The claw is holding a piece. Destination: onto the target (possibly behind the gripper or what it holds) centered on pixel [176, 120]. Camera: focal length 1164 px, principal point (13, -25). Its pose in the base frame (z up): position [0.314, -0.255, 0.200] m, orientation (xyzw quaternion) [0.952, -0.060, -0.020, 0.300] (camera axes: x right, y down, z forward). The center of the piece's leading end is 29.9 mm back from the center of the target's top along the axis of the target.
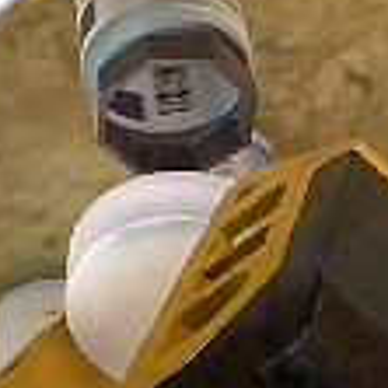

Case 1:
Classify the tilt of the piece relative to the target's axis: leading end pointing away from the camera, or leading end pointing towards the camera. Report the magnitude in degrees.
Away, 8 degrees
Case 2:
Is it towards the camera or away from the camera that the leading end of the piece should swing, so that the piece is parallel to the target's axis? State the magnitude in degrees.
Towards, 8 degrees
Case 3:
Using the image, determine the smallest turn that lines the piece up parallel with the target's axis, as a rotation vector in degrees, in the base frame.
[7, 5, 0]
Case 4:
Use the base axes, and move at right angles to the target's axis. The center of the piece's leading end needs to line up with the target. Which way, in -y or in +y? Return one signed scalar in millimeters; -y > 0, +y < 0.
0
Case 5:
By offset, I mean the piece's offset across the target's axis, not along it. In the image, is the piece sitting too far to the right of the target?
No
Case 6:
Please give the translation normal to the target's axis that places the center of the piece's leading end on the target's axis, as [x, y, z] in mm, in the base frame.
[2.2, -0.1, 0.0]
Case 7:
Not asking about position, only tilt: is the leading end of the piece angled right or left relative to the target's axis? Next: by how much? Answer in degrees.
Right, 5 degrees
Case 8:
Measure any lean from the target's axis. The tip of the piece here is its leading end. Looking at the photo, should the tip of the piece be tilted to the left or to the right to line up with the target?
To the left.
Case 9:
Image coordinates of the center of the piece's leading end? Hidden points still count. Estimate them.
(183, 261)
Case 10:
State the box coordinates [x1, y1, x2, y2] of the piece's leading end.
[69, 169, 300, 345]
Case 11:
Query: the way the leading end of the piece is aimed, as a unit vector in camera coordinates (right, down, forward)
[0.11, -0.47, 0.87]
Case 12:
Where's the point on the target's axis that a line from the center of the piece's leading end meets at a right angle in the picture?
(199, 260)
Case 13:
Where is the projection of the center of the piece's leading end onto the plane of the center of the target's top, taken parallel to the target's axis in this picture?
(162, 121)
